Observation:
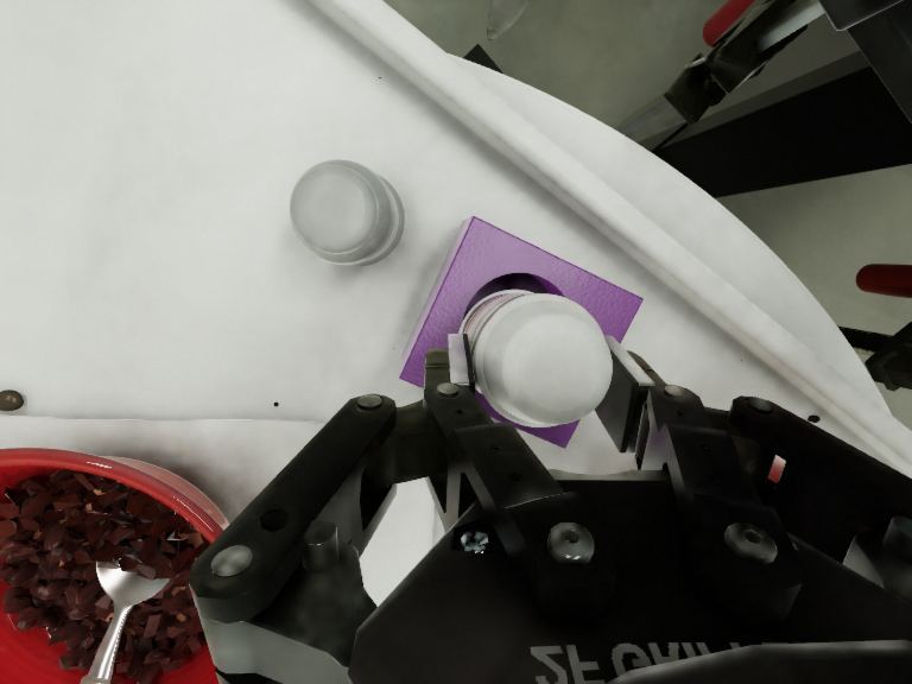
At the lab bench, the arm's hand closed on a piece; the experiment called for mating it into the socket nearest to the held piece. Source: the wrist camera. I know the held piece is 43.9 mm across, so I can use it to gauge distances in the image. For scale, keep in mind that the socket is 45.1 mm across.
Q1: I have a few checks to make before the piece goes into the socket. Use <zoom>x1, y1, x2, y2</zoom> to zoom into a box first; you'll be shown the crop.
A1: <zoom>400, 280, 640, 520</zoom>
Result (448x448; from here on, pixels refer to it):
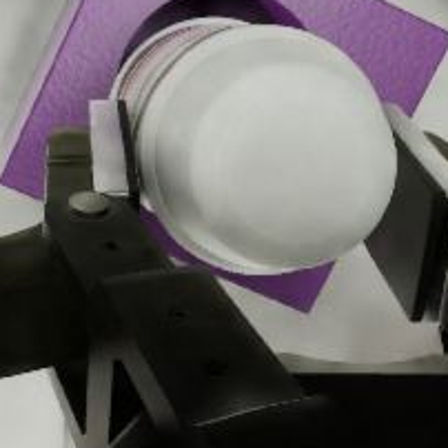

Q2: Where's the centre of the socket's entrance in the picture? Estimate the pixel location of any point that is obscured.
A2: [220, 91]

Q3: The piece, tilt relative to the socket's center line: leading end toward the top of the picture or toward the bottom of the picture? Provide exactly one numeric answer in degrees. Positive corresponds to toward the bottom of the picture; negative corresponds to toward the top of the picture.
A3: 6.8

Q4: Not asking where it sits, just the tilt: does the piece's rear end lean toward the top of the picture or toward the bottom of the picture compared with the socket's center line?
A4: up

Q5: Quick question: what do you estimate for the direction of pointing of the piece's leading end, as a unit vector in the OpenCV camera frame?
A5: [-0.05, -0.08, 1.00]

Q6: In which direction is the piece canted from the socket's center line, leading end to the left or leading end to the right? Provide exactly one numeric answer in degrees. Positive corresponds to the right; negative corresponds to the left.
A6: 1.1

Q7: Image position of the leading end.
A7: [210, 123]

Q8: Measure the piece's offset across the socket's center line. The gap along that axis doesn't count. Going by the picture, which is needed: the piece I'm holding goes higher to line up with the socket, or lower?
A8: higher

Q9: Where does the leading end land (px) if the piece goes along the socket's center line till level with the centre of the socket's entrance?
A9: [205, 117]

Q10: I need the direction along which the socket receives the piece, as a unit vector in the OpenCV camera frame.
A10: [-0.07, -0.20, 0.98]
